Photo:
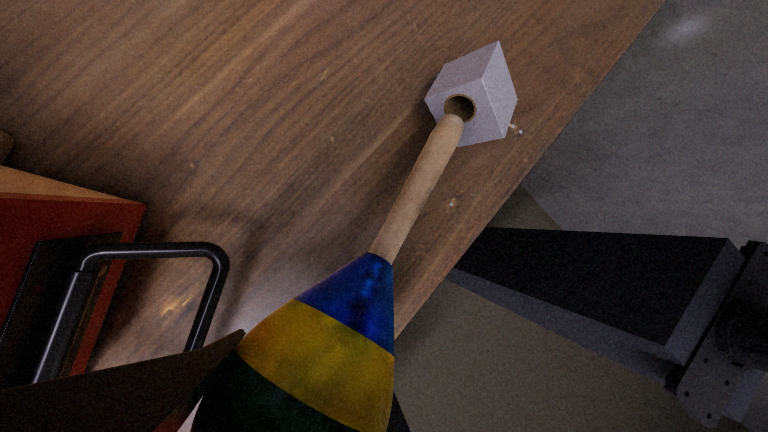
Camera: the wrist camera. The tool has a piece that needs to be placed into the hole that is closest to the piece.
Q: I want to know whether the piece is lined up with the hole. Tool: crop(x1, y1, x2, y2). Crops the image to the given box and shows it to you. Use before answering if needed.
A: crop(390, 60, 540, 210)
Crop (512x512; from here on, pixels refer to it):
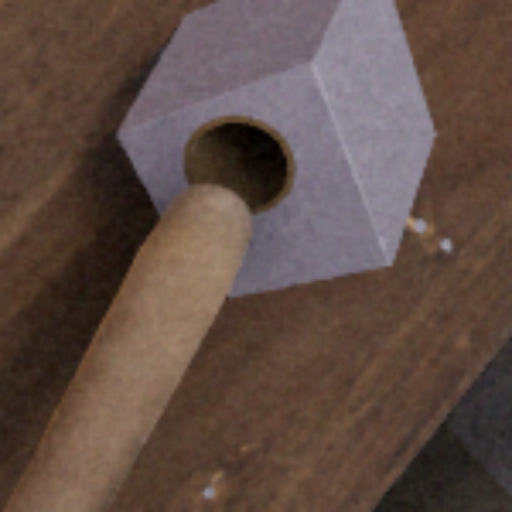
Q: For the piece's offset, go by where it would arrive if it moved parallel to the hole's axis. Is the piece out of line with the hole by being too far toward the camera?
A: No
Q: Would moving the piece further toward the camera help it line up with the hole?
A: Yes
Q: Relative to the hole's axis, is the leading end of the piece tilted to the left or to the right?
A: right
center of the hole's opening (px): [237, 167]
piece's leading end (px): [215, 212]
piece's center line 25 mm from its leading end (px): [165, 305]
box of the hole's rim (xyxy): [189, 122, 287, 209]
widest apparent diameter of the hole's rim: 99 px
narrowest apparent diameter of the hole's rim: 85 px
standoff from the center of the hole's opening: 7.4 mm
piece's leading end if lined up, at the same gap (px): [225, 193]
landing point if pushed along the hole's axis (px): [228, 186]
